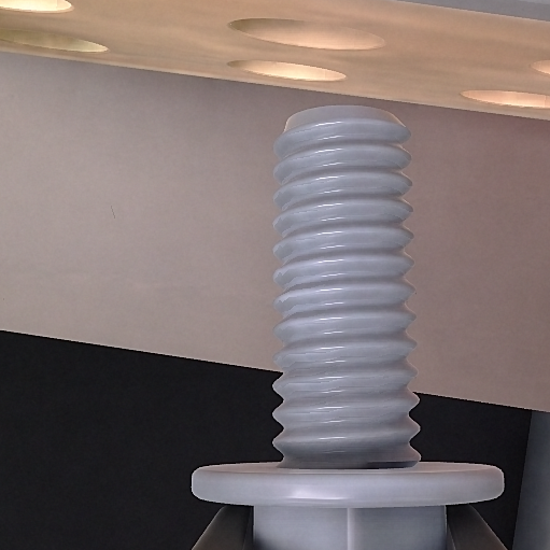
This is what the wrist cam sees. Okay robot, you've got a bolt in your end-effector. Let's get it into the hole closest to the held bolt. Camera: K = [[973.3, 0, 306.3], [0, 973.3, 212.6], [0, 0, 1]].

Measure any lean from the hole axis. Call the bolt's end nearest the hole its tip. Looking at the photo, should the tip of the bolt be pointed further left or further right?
It should be pointed further right.
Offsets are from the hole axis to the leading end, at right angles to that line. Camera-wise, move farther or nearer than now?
Nearer
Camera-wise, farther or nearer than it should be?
Farther
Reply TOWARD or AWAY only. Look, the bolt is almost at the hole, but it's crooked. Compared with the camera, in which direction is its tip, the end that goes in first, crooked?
AWAY
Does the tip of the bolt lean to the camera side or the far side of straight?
It leans to the far side, by 13.1°.
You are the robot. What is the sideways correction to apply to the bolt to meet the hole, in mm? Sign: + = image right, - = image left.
-6 mm
